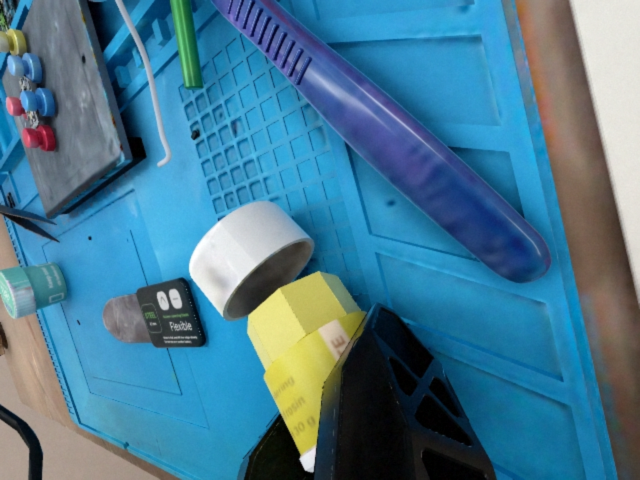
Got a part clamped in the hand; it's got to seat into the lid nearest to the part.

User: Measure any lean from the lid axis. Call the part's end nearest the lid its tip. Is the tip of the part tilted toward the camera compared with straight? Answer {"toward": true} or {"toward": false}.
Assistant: {"toward": false}

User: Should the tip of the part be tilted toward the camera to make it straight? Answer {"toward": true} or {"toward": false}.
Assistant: {"toward": true}

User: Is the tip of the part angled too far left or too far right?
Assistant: Too far right
